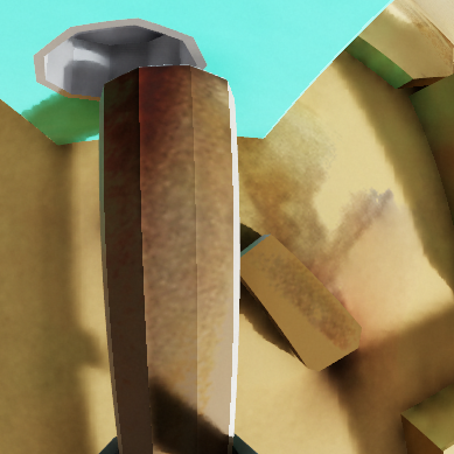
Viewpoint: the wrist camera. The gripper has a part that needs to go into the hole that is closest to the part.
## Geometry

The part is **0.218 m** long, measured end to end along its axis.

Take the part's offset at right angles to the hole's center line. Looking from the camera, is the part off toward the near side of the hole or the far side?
Far side
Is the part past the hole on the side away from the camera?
Yes
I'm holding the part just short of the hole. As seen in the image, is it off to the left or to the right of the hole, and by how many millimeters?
To the right, 11.9 mm
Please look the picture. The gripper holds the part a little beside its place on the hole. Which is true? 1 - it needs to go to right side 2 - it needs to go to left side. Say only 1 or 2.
2
